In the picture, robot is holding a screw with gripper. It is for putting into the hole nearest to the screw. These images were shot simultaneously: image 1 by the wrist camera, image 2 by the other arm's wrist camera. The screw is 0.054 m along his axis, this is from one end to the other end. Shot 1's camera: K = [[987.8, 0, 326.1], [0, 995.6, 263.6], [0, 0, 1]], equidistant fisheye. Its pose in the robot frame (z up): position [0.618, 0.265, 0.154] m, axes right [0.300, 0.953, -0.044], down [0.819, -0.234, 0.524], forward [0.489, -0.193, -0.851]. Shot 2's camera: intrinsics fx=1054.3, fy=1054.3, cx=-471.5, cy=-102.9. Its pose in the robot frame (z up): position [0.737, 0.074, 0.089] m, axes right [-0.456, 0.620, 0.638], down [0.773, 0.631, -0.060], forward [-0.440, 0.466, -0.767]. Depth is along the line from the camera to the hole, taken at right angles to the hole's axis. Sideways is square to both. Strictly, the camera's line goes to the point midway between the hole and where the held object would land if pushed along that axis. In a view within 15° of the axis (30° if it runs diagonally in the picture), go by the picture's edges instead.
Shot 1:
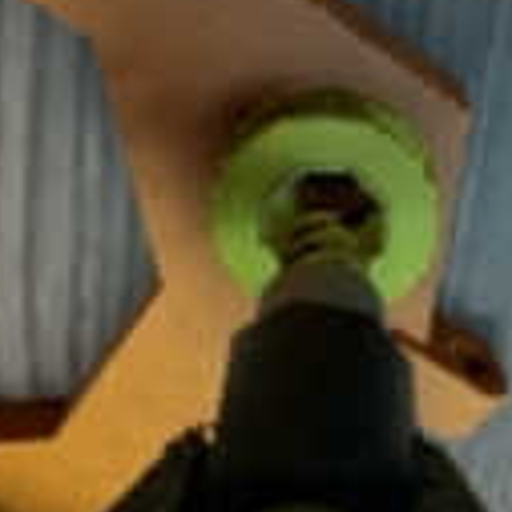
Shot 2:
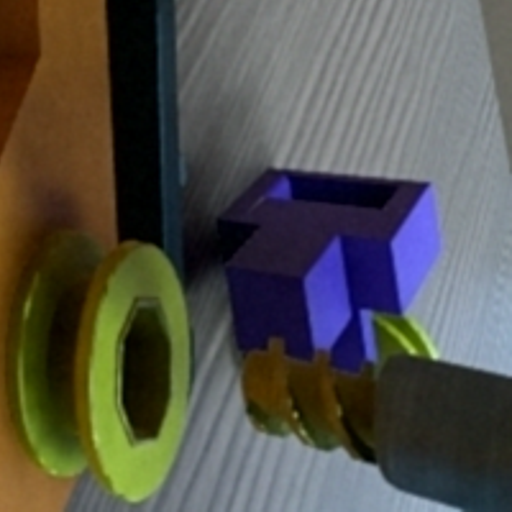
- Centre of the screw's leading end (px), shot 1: [325, 247]
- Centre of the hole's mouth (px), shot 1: [323, 225]
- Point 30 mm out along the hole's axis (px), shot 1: [312, 347]
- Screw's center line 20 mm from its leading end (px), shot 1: [319, 336]
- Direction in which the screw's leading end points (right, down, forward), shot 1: [0.03, -0.54, 0.84]
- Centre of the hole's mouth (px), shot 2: [147, 370]
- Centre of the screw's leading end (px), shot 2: [251, 380]
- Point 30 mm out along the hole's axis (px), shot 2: [425, 442]
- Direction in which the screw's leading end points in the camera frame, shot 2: [-0.63, 0.04, 0.77]
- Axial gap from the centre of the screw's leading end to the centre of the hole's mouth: 11.6 mm
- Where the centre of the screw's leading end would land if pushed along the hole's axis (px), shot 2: [155, 356]
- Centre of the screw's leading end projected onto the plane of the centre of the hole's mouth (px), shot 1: [329, 206]

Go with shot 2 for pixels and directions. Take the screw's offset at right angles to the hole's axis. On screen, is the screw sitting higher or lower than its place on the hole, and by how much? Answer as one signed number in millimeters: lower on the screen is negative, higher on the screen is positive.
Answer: +2.1 mm

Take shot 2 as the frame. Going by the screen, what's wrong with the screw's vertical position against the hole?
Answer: It's high

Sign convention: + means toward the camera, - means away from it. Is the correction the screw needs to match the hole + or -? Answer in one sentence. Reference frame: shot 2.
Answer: The correction is +.

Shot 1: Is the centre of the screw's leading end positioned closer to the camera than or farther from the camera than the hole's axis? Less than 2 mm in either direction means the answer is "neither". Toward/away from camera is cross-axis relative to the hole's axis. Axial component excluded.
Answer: Closer
